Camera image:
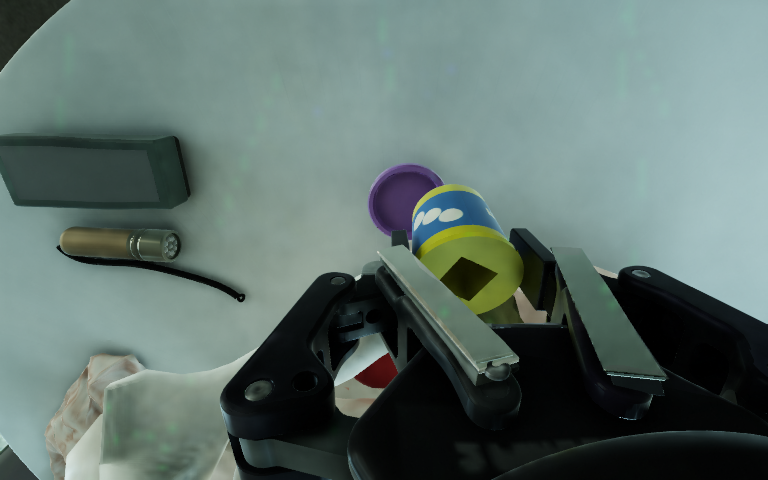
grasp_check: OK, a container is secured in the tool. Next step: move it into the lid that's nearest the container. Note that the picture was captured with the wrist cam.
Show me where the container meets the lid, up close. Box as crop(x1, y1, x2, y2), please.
crop(300, 90, 550, 340)
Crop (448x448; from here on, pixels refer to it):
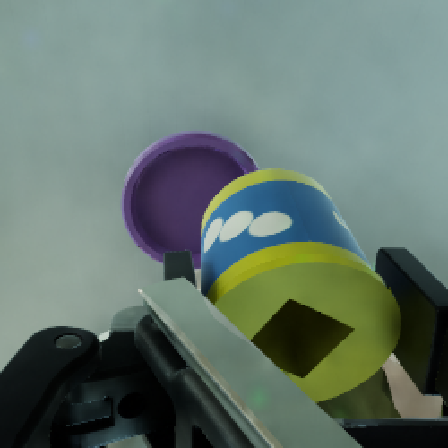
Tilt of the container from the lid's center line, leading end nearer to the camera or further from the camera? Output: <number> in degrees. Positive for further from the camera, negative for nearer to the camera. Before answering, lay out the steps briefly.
If it were straight, the container would be seen about 23° from end-on
It's seen about 36° from end-on
Its back end leans 36 - 23 = 13° further from the camera, so its leading end points nearer to the camera
=> -13
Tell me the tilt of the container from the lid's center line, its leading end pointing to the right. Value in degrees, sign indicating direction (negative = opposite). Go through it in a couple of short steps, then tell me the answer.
Leading end at (266, 223)
30 mm back along its center line: (283, 289)
If it were straight, that would be at (278, 268)
The difference has a component of 4.3 px to the right
At about 4.03 px/mm, that's 4.3 / 4.03 = 1.1 mm
Its back end leans asin(1.1 / 30) = 2° that way, so its leading end points to the left
=> -2
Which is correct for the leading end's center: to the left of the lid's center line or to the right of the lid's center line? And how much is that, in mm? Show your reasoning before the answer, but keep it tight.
Leading end at (266, 223), lid at (193, 206)
Gap along the axis ≈ 37.6 mm
Pushed straight in, it lands at (255, 182)
Its miss has a component of 64.8 px to the right
Scale that way ≈ 2.89 px/mm
Offset = 64.8 / 2.89 = 22.4 mm
=> right, 22.4 mm
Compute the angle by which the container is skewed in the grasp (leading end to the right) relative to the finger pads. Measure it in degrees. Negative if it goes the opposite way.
0
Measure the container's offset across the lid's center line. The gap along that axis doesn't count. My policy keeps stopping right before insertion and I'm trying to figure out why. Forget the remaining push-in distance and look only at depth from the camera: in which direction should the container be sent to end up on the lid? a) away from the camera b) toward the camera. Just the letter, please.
a
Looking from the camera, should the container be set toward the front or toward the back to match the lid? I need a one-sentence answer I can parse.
It should be set toward the back.
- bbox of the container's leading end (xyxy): [201, 166, 332, 273]
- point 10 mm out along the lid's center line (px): (193, 216)
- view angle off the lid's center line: 20°
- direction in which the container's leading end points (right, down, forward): [-0.01, -0.62, 0.78]
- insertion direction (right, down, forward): [0.06, -0.44, 0.90]
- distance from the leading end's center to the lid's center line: 23.1 mm
